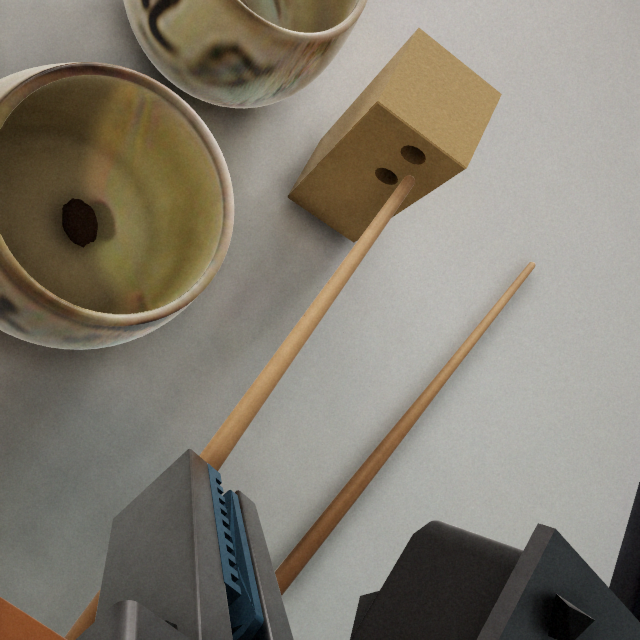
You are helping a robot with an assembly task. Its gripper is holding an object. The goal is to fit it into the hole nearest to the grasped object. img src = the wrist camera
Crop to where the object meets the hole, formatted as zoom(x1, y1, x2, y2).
zoom(330, 110, 470, 250)
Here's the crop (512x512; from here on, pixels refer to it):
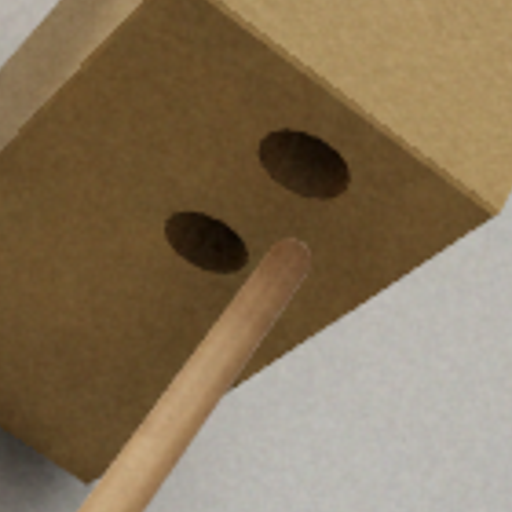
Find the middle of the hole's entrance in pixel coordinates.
(303, 165)
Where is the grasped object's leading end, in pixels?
(298, 247)
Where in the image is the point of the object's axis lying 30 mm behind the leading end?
(130, 484)
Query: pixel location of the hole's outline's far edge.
(290, 191)
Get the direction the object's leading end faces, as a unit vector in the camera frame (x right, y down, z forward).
[0.52, -0.73, 0.44]
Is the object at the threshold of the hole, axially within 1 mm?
no
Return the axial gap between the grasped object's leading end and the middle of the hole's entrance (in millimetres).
4.1 mm
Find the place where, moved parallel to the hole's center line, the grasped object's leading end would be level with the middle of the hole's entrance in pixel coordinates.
(317, 211)
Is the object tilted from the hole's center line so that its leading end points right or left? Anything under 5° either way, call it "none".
right
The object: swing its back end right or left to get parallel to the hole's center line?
right
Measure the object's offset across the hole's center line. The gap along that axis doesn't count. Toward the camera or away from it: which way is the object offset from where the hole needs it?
Away
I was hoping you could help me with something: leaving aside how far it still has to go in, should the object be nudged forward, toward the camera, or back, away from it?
forward
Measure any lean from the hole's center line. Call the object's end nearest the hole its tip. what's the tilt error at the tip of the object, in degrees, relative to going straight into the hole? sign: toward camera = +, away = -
-7°
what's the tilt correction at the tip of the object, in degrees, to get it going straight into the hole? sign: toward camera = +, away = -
+7°
